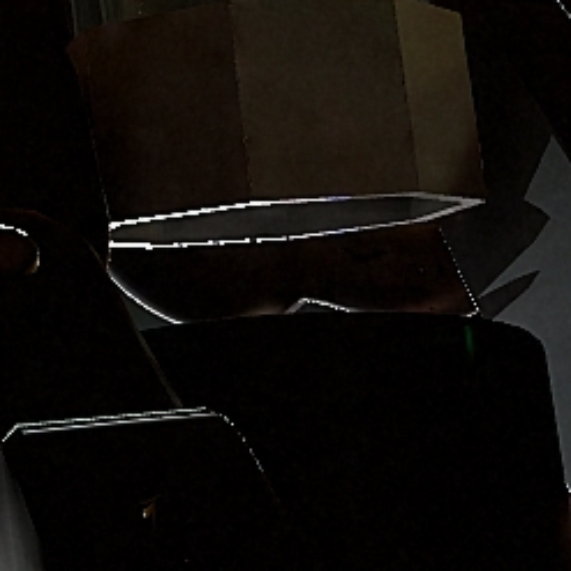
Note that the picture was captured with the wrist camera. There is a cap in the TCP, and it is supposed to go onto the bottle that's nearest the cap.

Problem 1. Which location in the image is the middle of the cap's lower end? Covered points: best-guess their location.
[293, 353]
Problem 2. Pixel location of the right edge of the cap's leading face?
[547, 339]
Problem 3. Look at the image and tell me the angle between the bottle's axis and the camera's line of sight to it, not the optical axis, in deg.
85°
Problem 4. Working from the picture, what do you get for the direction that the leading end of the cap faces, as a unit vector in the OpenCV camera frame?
[-0.02, -0.93, 0.37]
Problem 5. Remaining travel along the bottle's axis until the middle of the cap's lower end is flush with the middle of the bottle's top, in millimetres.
9 mm
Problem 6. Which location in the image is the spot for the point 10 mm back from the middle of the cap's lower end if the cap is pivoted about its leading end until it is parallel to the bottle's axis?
[310, 496]
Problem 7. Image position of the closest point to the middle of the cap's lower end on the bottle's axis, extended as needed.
[290, 353]
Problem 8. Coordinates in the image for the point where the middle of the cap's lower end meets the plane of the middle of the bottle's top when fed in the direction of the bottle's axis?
[278, 222]
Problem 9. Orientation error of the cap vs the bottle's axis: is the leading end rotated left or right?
Right
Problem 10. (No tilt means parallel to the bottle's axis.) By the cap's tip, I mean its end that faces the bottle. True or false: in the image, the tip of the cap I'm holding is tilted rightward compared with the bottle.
True
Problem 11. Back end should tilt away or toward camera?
away
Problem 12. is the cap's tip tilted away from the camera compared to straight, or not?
yes
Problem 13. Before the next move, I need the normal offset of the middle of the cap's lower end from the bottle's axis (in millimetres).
1 mm
